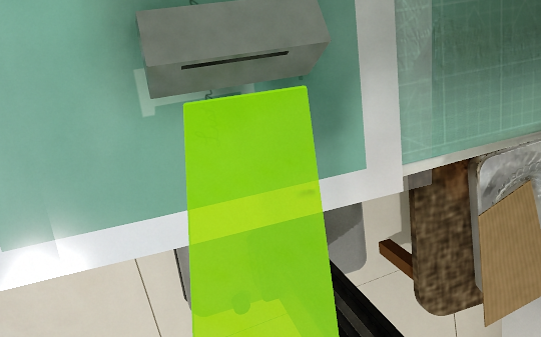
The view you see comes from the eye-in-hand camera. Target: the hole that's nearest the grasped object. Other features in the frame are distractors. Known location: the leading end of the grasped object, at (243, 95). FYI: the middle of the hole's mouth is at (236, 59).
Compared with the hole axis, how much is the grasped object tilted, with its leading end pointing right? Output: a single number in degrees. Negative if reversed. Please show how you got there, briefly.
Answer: Leading end at (243, 95)
50 mm back along its center line: (254, 223)
If it were straight, that would be at (277, 219)
The difference has a component of 23.6 px left
At about 2.76 px/mm, that's 23.6 / 2.76 = 8.6 mm
Its tail end leans asin(8.6 / 50) = 10° that way, so its leading end points right
Final answer: 10
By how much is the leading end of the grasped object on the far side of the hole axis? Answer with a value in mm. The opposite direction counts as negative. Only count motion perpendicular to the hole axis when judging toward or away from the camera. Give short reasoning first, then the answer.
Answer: Leading end at (243, 95), hole at (236, 59)
Gap along the axis ≈ 23.8 mm
Pushed straight in, it lands at (229, 43)
Its miss has a component of 17.4 px to the near side
Scale that way ≈ 1.13 px/mm
Offset = 17.4 / 1.13 = 15.4 mm
Final answer: -15.4
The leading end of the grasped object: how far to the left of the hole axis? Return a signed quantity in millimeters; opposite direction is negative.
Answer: 1.1
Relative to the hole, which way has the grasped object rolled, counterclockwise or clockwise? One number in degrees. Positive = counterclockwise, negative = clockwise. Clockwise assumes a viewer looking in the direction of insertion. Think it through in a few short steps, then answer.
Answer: Across its leading end, its midline runs from (184, 103) to (305, 86)
Matched to the hole, that would run from (181, 95) to (302, 94)
So it's rolled about 21° counterclockwise
Final answer: 21
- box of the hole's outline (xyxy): [181, 50, 289, 69]
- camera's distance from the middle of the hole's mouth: 18.3 cm
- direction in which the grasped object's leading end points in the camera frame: [-0.07, -0.96, 0.26]
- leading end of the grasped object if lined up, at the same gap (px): (249, 107)
